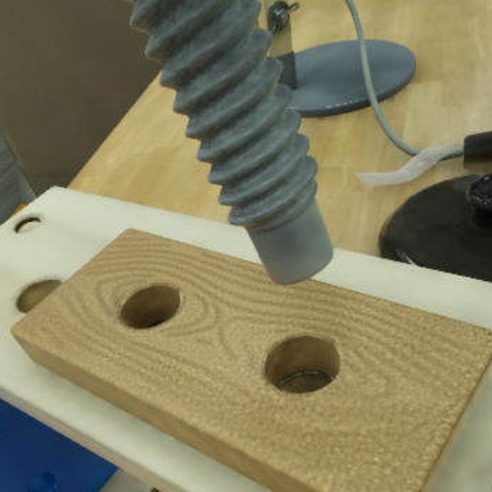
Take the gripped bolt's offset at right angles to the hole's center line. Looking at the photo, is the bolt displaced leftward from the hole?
No
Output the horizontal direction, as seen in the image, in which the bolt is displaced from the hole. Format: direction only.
right
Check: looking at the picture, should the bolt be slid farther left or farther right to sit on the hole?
Farther left
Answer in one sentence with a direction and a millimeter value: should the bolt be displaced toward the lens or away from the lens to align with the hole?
It should be displaced 7 mm away from the lens.
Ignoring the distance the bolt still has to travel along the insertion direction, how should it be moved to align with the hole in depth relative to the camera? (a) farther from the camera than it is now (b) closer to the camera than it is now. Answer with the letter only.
a
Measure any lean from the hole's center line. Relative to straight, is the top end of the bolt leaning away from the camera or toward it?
It leans 10 degrees away from the camera.
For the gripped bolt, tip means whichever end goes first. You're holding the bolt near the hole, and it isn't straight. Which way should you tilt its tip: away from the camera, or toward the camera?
away
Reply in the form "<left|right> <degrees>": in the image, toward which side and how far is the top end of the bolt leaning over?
left 15
